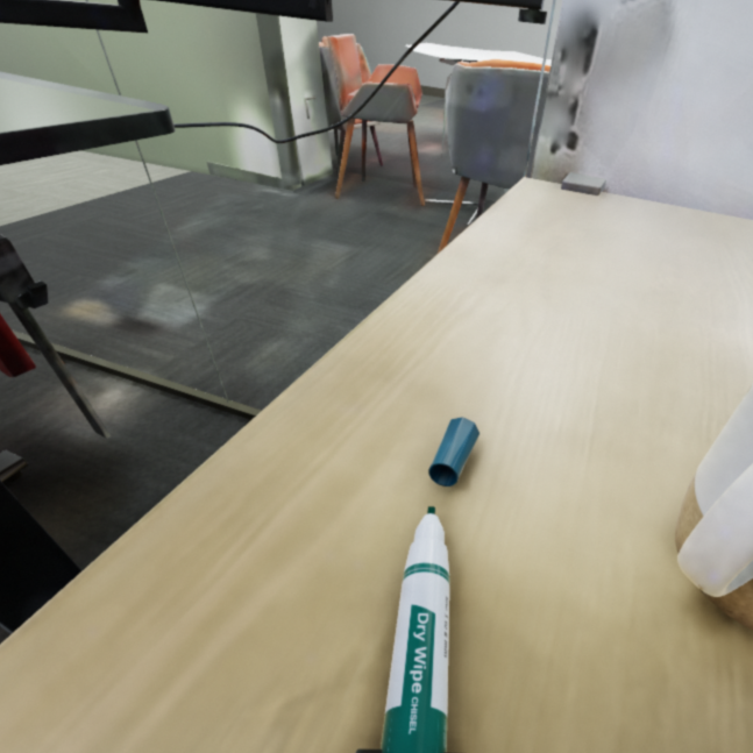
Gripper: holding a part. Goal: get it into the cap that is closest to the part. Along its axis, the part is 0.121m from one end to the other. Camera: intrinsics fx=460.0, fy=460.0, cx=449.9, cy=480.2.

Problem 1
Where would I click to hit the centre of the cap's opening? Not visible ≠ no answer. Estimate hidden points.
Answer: [443, 475]

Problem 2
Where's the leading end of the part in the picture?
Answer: [431, 507]

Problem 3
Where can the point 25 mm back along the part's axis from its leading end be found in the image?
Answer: [428, 552]

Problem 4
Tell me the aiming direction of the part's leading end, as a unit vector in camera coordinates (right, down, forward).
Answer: [0.02, -0.67, 0.74]

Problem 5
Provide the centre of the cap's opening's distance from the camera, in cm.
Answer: 21.3 cm

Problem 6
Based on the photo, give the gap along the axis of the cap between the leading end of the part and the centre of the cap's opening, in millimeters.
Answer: 18

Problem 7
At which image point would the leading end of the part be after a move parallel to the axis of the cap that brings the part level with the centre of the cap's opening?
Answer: [443, 480]

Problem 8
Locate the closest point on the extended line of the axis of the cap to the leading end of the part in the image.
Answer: [431, 501]

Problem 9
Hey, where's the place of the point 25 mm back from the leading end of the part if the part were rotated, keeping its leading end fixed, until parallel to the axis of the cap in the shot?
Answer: [412, 551]

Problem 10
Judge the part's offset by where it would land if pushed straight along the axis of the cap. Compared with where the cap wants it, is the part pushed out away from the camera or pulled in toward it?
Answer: Pushed out

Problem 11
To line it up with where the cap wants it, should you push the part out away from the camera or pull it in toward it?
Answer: Pull in

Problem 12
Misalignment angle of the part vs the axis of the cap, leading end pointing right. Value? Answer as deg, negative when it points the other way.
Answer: -14

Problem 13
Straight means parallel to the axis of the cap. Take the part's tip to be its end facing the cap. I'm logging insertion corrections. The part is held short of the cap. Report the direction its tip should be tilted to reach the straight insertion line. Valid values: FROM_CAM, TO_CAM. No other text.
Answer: TO_CAM

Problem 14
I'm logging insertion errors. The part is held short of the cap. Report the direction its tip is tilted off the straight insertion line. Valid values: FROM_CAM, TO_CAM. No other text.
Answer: FROM_CAM

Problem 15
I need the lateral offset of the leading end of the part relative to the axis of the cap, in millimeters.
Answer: 4
